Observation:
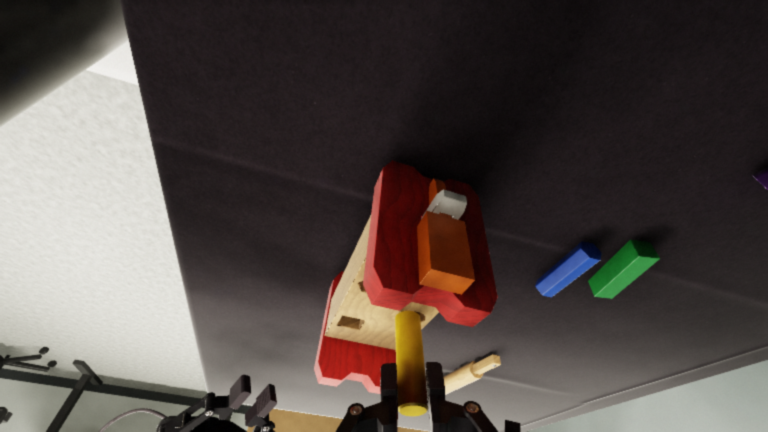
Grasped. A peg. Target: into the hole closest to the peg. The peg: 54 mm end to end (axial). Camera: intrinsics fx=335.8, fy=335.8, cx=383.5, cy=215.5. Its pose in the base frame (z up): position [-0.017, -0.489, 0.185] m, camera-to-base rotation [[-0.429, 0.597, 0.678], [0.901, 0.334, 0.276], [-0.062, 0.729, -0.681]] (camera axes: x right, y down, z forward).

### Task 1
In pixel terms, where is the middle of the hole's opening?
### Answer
(412, 317)
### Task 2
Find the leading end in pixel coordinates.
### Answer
(407, 316)
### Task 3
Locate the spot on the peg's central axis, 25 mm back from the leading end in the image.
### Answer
(409, 355)
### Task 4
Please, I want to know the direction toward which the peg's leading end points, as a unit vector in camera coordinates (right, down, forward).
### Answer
[0.00, -0.64, 0.77]
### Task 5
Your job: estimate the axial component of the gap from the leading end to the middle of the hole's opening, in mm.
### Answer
1.5
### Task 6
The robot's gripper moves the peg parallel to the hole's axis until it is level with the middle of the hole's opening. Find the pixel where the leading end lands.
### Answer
(407, 314)
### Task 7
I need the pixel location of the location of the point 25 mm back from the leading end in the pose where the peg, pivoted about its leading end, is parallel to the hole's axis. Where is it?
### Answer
(406, 357)
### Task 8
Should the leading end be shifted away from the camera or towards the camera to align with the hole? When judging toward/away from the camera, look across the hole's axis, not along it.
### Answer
away
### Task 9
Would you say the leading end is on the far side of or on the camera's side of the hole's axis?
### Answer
camera's side
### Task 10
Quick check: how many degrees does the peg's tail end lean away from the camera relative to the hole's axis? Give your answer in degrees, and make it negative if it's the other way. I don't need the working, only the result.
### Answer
-7
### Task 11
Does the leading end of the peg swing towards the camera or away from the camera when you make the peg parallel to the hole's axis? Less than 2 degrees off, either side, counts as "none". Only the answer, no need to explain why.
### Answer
towards
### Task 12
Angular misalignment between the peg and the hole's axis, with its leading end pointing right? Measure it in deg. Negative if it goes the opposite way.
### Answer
-4
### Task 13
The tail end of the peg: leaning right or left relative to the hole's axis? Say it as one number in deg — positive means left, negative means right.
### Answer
-4
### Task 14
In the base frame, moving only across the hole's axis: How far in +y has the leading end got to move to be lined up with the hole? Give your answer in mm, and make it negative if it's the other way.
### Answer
4.7
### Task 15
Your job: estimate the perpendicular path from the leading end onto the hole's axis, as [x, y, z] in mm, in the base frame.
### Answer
[1.9, 4.7, 0.0]
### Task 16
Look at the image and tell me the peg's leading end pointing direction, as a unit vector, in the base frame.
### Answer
[0.14, 0.00, -0.99]
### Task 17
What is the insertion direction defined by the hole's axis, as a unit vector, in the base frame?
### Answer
[0.00, 0.00, -1.00]
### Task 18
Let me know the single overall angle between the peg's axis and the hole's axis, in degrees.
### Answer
8
